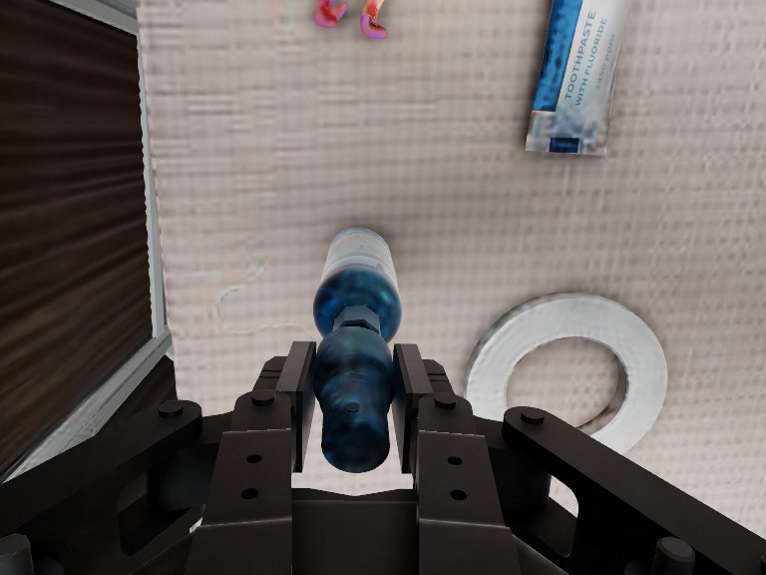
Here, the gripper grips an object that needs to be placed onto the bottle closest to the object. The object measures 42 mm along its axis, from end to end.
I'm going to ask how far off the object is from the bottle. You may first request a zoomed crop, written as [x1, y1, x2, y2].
[200, 190, 480, 470]
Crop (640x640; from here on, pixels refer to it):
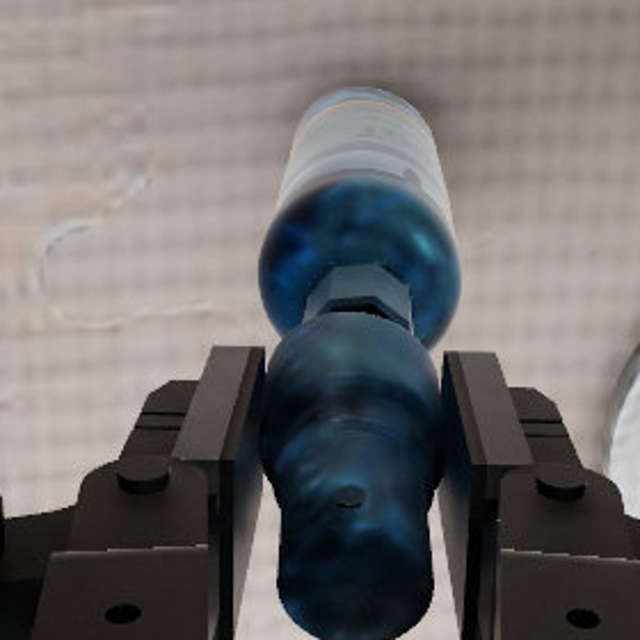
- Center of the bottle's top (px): [357, 349]
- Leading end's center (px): [352, 383]
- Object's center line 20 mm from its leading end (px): [349, 468]
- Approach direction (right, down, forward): [-0.03, -0.29, 0.96]
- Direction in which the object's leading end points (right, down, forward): [-0.03, -0.41, 0.91]
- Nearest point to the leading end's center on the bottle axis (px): [354, 413]
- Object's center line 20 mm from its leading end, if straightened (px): [348, 450]
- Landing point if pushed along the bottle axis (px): [356, 323]
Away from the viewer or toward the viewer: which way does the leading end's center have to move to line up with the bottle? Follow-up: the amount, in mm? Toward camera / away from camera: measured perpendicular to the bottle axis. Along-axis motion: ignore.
Away, 4.6 mm
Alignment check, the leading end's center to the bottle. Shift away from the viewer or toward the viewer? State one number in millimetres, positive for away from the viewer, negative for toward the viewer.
4.6
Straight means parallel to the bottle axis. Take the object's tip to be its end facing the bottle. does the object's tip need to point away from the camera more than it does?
yes
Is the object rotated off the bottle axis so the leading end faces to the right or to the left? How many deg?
Left, 1°
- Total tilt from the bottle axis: 8°
